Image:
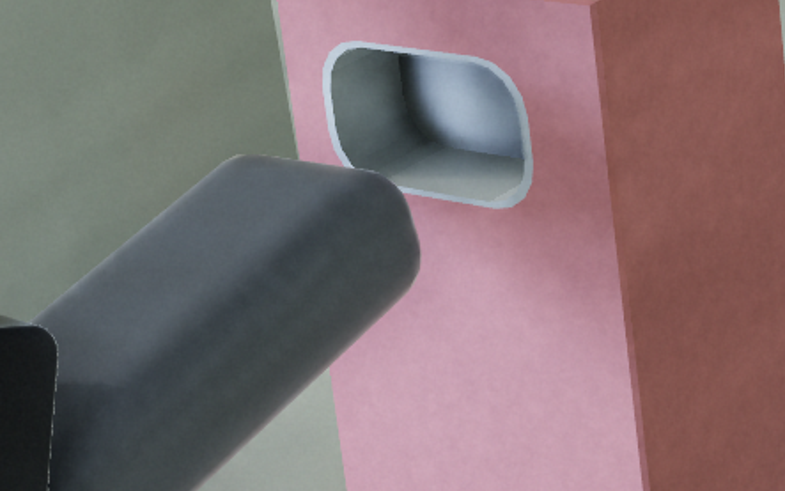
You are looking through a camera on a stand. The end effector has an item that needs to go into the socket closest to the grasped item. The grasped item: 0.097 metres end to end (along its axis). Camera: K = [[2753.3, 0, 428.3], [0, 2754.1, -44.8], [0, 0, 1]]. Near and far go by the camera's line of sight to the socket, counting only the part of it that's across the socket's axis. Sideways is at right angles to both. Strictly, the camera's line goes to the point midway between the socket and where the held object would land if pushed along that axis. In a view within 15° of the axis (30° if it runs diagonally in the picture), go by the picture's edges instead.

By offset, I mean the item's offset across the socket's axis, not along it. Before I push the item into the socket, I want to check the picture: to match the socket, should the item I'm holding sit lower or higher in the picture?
higher

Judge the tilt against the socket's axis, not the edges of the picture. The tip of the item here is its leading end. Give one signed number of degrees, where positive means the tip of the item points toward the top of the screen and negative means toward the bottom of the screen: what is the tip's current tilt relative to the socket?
10

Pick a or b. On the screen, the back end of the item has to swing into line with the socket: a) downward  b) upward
b

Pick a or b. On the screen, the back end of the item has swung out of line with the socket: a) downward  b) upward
a

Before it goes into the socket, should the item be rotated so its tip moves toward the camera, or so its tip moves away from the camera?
It should be rotated so its tip moves away from the camera.

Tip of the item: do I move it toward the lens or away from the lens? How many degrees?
Away from the lens, 5°
